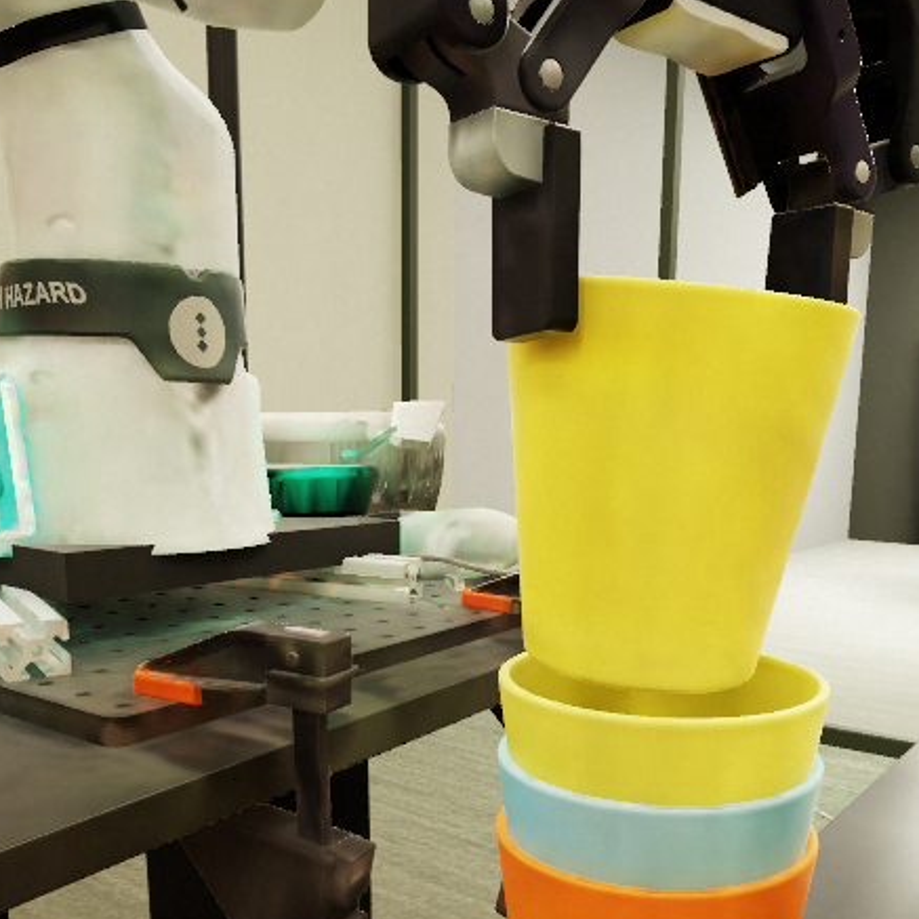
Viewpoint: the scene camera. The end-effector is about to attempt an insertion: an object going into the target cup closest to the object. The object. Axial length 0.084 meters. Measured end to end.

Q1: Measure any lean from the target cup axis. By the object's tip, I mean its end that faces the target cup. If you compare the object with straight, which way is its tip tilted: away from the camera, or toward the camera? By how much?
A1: Away from the camera, 2 degrees
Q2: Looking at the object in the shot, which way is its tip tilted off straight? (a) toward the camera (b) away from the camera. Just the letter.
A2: b
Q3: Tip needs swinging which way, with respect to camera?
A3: Toward the camera.
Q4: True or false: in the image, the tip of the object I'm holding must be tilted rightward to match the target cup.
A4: True
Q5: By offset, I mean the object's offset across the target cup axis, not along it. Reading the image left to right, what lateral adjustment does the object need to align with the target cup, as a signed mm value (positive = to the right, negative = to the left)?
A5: +6.1 mm
